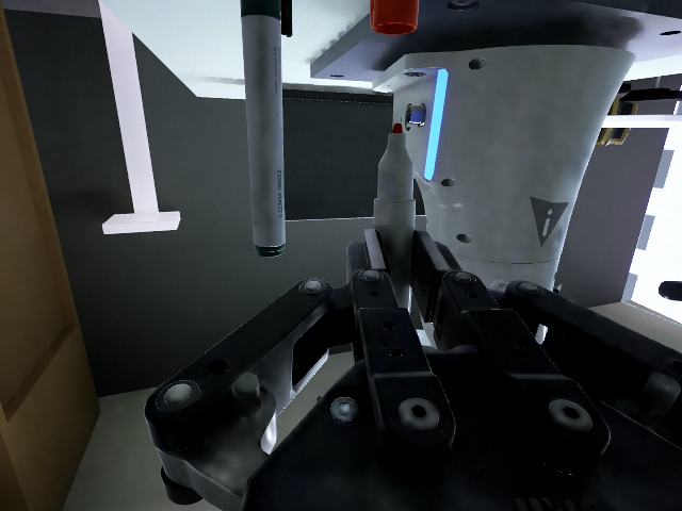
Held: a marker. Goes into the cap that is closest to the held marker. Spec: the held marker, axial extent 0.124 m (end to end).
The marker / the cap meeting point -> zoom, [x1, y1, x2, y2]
[290, 0, 550, 260]
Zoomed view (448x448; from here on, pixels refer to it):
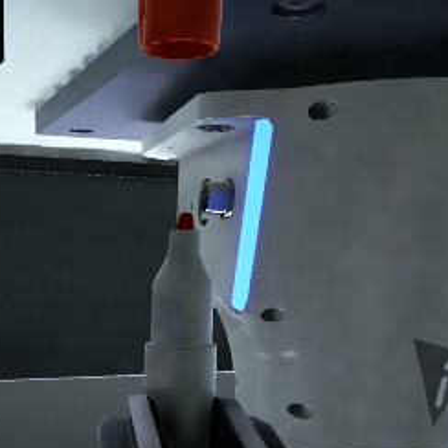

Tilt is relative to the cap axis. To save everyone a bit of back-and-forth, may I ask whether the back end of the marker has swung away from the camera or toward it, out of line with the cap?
Toward

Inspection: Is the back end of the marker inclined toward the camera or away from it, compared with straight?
The back end is inclined 4° toward the camera.

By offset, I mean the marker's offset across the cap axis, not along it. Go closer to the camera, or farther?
Farther.
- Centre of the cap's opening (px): [180, 49]
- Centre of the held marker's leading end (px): [186, 212]
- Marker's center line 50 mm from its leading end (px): [177, 424]
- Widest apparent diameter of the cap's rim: 67 px
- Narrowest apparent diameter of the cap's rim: 18 px
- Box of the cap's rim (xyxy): [147, 39, 213, 58]
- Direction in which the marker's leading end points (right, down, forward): [0.01, -0.97, -0.24]
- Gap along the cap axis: 34.0 mm
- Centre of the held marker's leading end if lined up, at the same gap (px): [171, 212]
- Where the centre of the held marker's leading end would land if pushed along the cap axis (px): [195, 42]
